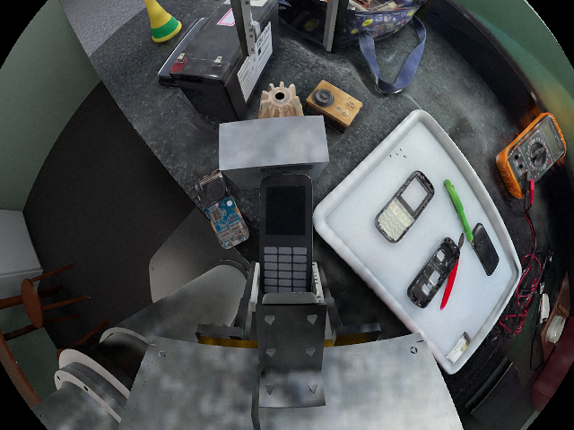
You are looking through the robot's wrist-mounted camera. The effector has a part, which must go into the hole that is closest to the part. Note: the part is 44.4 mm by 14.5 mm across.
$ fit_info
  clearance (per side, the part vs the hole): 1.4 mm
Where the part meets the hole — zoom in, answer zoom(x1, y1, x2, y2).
zoom(190, 120, 410, 340)
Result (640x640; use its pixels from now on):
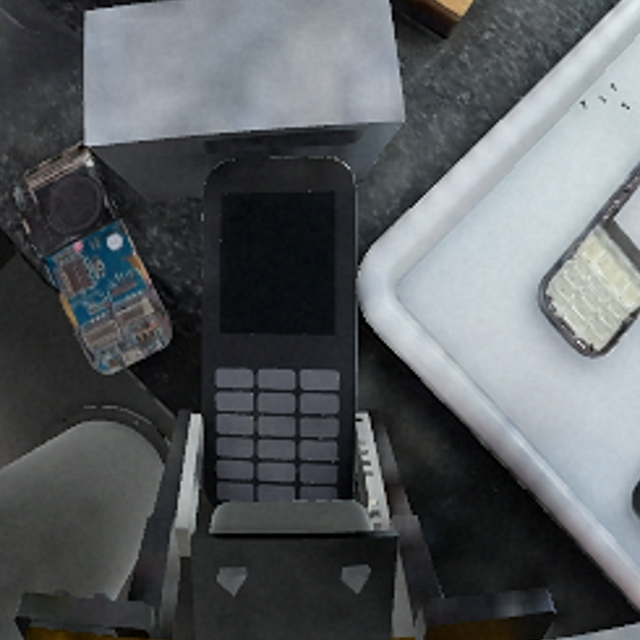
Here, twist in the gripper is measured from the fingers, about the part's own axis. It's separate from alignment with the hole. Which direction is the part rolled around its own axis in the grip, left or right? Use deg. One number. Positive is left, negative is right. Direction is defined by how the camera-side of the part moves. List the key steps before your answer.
Across its leading end, its midline runs from (223, 162) to (340, 160)
Square in the fingers, that would run from (222, 160) to (340, 162)
So it's rolled about 9° left
=> 9
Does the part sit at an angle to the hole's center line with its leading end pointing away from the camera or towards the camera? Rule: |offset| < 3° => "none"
none
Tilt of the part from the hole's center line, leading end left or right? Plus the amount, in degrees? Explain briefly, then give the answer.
Leading end at (281, 161)
50 mm back along its center line: (280, 332)
If it were straight, that would be at (295, 332)
The difference has a component of 15.0 px left
At about 3.5 px/mm, that's 15.0 / 3.5 = 4.3 mm
Its rear end leans asin(4.3 / 50) = 5° that way, so its leading end points right
=> 5° right
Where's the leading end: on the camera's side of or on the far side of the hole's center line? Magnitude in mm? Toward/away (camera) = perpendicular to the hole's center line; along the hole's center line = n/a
Hard to tell from this view: somewhere between 2.0 mm to the camera's side and 11.0 mm to the far side. A closer look or another angle would help.
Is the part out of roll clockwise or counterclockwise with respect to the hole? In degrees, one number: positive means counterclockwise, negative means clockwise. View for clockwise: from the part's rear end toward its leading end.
8
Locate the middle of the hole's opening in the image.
(281, 141)
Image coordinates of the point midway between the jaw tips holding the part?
(279, 428)
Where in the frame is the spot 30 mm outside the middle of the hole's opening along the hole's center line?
(290, 243)
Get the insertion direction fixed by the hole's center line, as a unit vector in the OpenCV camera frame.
[-0.08, -1.00, 0.05]
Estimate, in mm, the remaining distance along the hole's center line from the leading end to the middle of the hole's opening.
5.0 mm
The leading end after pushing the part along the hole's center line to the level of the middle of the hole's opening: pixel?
(279, 144)
